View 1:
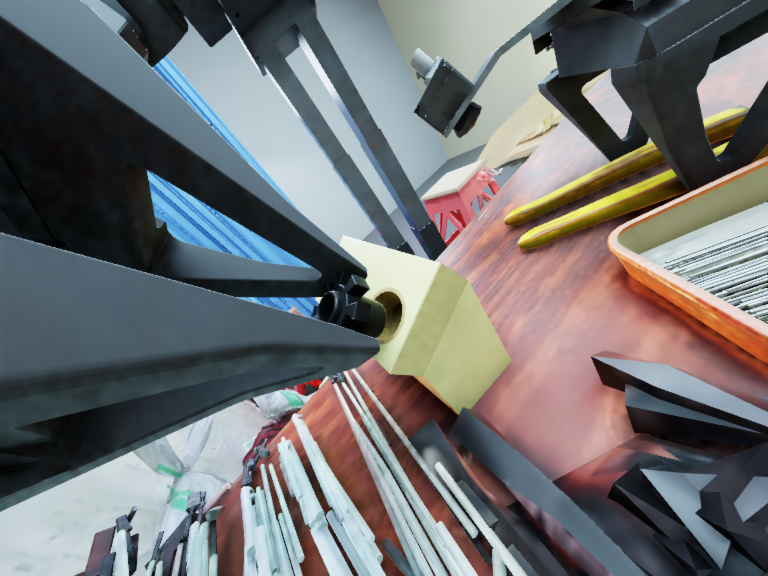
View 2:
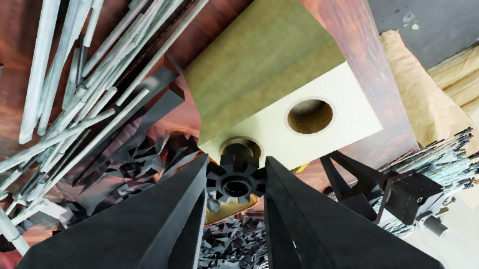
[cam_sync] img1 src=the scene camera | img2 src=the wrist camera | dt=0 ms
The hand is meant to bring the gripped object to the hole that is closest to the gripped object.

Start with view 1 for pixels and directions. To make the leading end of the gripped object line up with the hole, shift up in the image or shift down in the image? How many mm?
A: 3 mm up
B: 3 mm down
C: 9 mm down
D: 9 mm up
A

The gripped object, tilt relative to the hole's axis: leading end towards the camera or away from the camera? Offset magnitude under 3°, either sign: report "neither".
neither

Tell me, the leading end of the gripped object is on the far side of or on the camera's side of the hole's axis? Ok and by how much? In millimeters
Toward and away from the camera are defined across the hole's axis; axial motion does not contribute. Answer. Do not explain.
Far side, 1 mm
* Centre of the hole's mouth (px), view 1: (383,315)
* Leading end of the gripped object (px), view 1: (374,321)
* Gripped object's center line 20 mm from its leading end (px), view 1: (325,308)
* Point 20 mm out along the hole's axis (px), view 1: (337,301)
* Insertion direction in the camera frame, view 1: [0.71, 0.29, 0.64]
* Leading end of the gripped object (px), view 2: (237,153)
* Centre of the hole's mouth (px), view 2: (241,152)
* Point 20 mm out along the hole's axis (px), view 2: (240,188)
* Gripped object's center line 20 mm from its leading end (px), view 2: (235,189)
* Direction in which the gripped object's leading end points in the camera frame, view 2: [0.02, -0.66, 0.75]
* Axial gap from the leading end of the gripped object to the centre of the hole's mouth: 3 mm
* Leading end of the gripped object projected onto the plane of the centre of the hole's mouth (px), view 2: (237,149)
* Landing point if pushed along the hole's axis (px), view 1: (380,322)

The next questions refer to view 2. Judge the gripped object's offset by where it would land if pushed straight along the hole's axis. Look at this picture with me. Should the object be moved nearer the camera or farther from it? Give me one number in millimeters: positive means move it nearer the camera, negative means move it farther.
-2 mm

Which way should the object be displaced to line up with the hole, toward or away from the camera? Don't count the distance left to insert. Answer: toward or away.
away
